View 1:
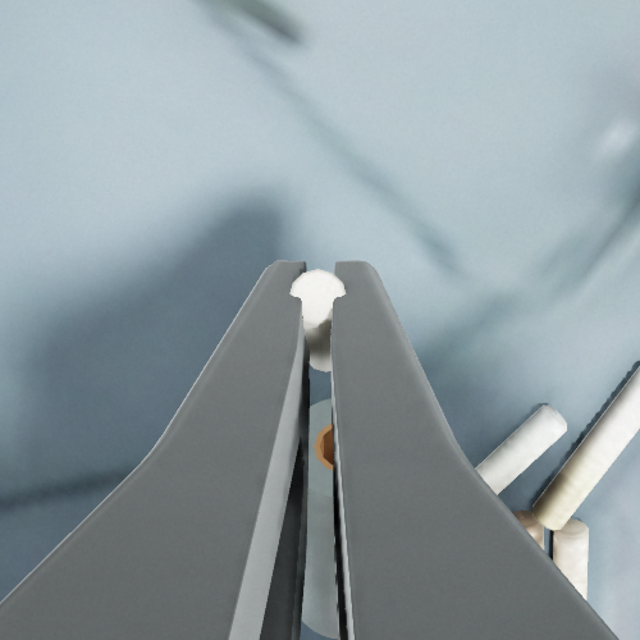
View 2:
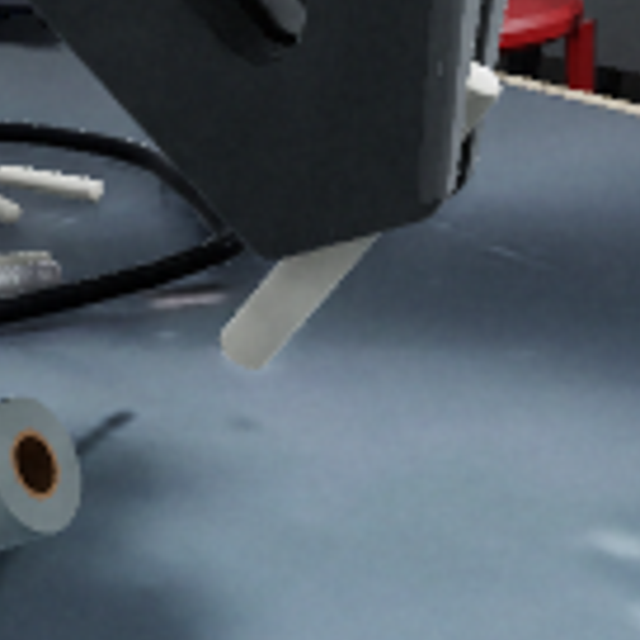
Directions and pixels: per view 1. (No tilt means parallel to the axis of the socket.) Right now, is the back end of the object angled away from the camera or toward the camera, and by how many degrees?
Toward the camera, 27 degrees
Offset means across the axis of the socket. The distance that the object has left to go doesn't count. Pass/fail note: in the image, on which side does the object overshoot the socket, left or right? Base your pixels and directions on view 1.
Left
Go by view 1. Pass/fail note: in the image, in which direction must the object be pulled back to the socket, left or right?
Right
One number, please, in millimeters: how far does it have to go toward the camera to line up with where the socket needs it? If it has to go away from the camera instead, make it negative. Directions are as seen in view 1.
-2.8 mm
